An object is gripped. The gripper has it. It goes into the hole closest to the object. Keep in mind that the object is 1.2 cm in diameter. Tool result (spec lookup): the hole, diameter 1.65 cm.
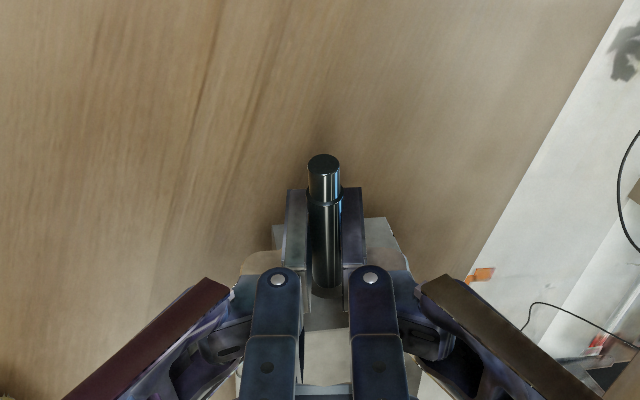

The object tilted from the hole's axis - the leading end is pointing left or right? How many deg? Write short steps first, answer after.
Leading end at (328, 275)
50 mm back along its center line: (324, 179)
If it were straight, that would be at (336, 157)
The difference has a component of 10.3 px left
At about 3.21 px/mm, that's 10.3 / 3.21 = 3.2 mm
Its rear end leans asin(3.2 / 50) = 4° that way, so its leading end points right
Final answer: right, 4 deg
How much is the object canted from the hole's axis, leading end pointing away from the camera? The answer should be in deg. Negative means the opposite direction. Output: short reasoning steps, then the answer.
If it were straight, the object would be seen about 48° from end-on
It's seen about 35° from end-on
Its rear end leans 48 - 35 = 13° closer to the camera, so its leading end points farther from the camera
Final answer: +13
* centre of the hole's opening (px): (327, 283)
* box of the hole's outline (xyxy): [305, 268, 349, 298]
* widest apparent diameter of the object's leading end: 32 px
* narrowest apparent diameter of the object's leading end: 27 px
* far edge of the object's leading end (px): (329, 262)
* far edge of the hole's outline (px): (328, 268)
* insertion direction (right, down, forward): [-0.04, 0.83, 0.56]
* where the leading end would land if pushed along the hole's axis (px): (328, 282)
